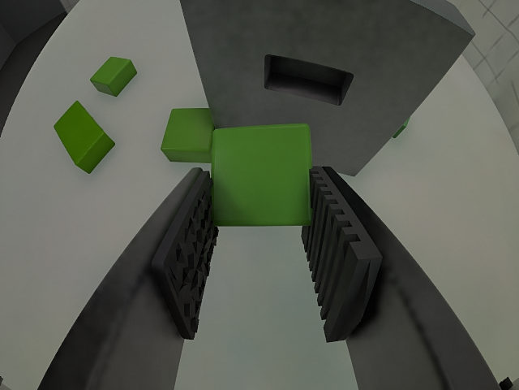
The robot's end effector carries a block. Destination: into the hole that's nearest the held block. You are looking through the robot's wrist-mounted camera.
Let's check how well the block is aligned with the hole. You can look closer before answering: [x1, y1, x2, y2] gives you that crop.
[130, 0, 430, 300]
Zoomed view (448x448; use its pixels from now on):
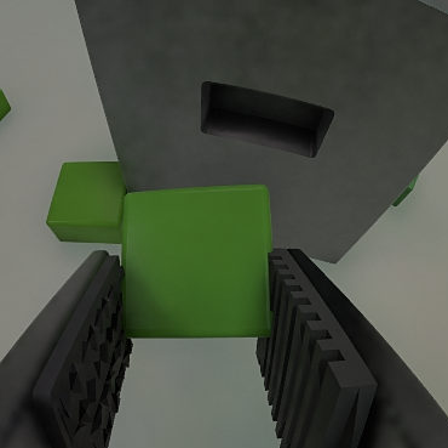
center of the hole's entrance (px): (263, 120)
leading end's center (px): (198, 200)
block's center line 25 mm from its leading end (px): (200, 318)
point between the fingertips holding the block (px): (197, 305)
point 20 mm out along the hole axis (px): (250, 187)
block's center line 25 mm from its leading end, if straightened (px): (168, 311)
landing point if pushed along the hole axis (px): (219, 130)
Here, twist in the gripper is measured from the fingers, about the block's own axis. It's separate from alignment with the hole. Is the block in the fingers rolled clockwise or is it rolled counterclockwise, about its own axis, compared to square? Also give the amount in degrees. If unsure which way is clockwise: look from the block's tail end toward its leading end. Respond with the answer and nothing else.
counterclockwise, 8 degrees
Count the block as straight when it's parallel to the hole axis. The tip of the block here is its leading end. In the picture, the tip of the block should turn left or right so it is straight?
right
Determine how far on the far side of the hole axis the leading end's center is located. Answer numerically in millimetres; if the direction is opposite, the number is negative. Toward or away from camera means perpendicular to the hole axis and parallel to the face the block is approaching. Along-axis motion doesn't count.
6.9
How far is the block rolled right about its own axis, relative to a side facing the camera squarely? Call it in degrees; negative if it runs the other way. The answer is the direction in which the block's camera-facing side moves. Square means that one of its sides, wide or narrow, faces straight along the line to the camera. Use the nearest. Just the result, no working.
-7
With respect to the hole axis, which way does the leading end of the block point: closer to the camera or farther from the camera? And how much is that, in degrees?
closer, 10 degrees
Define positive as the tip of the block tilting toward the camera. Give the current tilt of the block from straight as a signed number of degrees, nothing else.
10
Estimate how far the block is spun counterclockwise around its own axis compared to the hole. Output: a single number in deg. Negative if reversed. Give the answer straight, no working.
7
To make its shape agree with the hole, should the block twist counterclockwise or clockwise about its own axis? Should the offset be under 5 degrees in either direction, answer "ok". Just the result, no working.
clockwise
